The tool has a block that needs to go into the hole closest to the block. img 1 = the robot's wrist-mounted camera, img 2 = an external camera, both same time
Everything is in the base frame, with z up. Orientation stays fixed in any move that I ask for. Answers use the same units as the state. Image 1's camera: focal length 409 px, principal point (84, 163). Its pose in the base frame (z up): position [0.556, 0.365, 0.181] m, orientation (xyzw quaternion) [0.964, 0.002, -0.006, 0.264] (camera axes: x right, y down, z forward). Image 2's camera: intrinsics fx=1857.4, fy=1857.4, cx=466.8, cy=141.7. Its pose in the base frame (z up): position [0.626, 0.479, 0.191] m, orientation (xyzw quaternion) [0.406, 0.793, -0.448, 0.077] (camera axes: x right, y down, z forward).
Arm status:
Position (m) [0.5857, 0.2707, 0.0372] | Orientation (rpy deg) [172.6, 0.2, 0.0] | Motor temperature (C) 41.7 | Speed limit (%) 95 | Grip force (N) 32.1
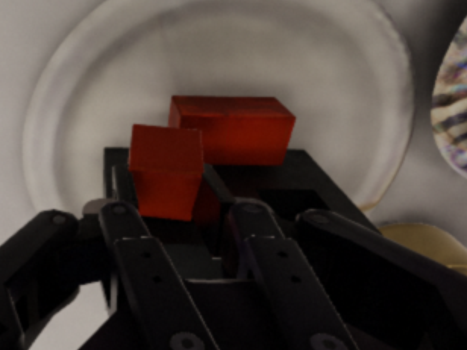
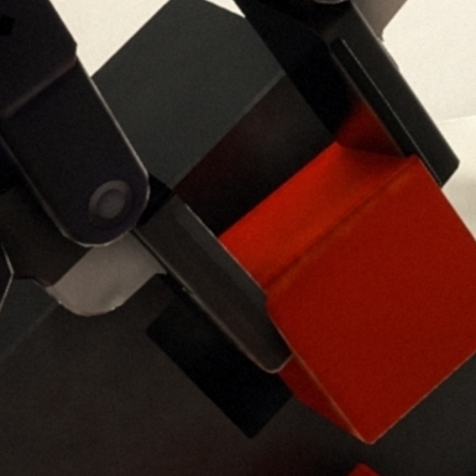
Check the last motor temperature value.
41.7 C
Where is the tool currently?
[0.5857, 0.2707, 0.0372]
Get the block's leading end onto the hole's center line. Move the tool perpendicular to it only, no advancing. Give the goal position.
[0.5947, 0.2707, 0.0301]
